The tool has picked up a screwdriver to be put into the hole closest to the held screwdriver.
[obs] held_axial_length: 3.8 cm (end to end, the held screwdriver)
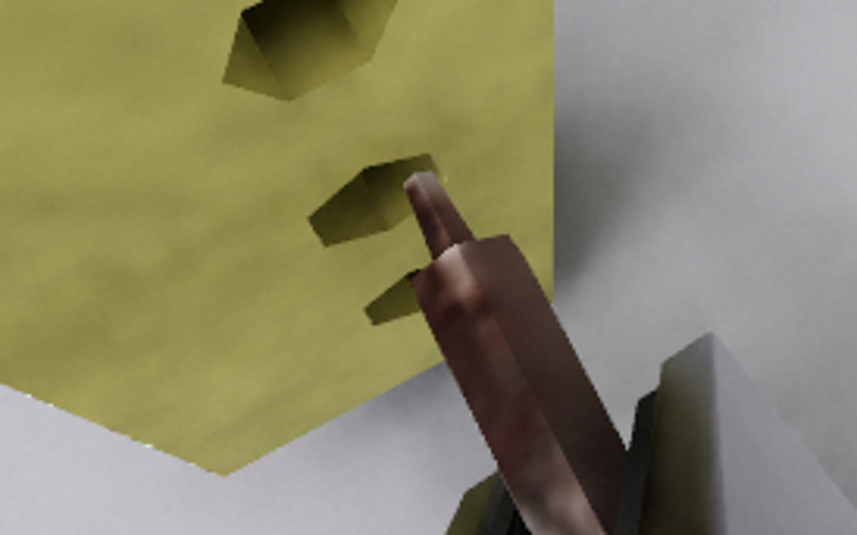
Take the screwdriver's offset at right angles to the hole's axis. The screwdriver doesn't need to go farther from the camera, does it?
Yes, it does.
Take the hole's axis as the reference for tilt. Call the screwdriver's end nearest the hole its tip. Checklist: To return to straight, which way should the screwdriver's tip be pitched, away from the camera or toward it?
The tip should be pitched 5° toward the camera.
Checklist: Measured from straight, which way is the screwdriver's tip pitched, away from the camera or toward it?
The tip is pitched 5° away from the camera.
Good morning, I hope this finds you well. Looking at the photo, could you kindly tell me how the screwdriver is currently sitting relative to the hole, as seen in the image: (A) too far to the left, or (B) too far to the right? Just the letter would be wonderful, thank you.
B
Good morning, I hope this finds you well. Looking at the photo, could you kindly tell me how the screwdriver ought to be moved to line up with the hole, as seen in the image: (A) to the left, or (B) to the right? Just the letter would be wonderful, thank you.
A
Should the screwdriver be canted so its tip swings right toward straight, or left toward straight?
Left
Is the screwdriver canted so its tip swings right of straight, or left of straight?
Right
